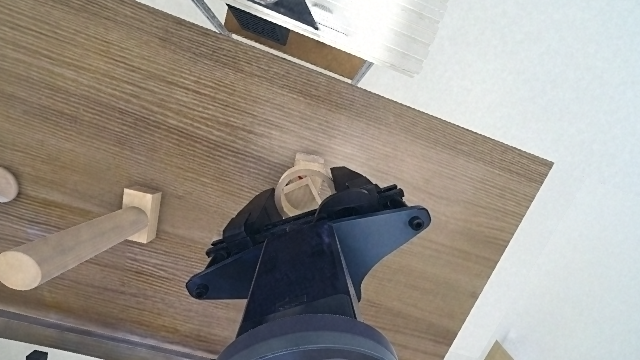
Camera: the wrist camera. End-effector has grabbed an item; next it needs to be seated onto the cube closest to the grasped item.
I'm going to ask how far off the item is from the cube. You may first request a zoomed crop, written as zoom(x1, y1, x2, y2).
zoom(260, 120, 390, 250)
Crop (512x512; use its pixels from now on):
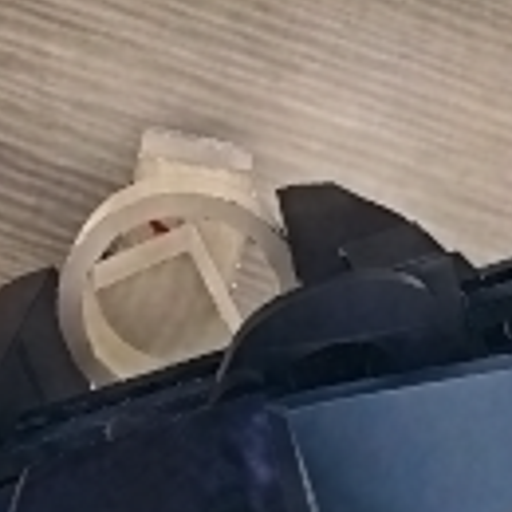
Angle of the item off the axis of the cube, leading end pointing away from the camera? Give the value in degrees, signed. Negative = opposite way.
-4.3
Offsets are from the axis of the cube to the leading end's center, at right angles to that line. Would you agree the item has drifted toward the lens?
Yes
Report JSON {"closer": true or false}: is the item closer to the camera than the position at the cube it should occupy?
{"closer": true}
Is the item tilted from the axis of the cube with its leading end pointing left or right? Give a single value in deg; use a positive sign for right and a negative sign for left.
-2.5
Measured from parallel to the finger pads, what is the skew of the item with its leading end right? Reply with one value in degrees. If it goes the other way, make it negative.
0.1
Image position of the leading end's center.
(183, 281)
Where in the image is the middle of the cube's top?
(155, 337)
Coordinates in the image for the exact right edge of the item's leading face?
(292, 298)
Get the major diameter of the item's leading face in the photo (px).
225
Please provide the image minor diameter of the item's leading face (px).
207
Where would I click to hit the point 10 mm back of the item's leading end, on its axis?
(183, 300)
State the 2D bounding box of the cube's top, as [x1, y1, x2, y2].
[58, 244, 250, 425]
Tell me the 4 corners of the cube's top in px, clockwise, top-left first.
(58, 305), (191, 244), (250, 367), (122, 425)
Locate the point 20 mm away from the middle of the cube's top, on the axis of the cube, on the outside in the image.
(148, 372)
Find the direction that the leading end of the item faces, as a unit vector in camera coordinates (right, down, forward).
[-0.06, -0.28, 0.96]
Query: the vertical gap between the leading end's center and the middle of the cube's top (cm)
1.2
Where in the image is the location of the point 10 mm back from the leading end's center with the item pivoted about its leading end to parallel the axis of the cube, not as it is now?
(181, 295)
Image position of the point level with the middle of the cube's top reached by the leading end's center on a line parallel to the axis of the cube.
(185, 265)
